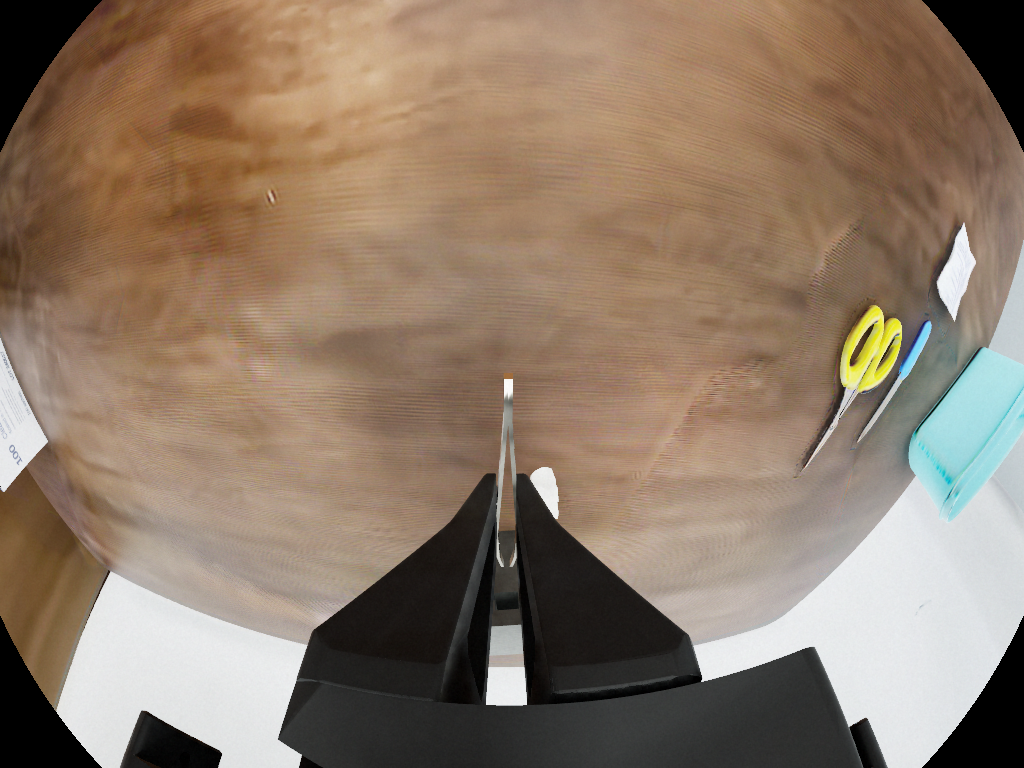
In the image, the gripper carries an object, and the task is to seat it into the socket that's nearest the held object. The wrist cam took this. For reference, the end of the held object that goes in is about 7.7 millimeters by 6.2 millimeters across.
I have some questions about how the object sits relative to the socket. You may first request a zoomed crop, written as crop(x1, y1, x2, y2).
crop(420, 510, 580, 670)
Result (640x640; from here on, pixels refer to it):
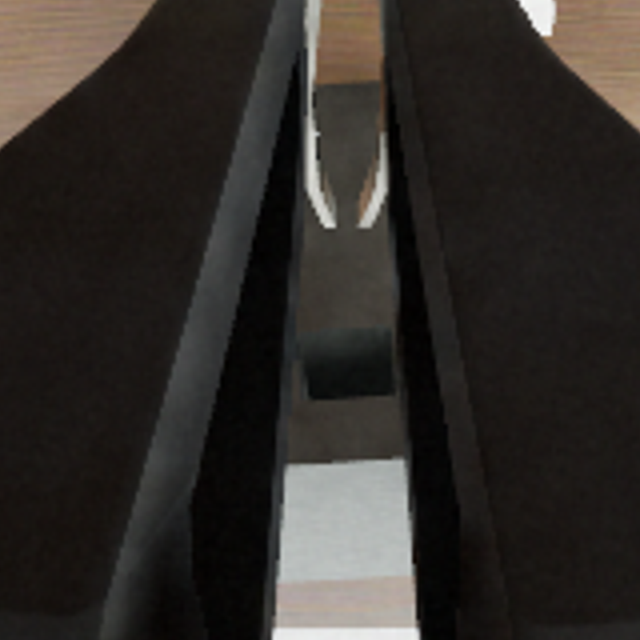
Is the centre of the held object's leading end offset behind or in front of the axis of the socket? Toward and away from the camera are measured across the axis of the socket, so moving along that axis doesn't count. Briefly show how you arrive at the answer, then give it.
Leading end at (347, 215), socket at (345, 363)
Gap along the axis ≈ 36.9 mm
Pushed straight in, it lands at (365, 375)
Its miss has a component of 14.3 px toward the viewer
Scale that way ≈ 7.81 px/mm
Offset = 14.3 / 7.81 = 1.8 mm
Answer: in front
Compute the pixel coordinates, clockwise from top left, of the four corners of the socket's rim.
(296, 331), (389, 325), (395, 395), (299, 401)
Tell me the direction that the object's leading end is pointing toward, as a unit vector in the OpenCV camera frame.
[-0.01, 0.83, 0.56]
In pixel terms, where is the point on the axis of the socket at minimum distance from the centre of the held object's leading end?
(323, 201)
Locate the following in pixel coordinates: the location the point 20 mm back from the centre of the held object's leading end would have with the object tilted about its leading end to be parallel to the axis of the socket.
(334, 95)
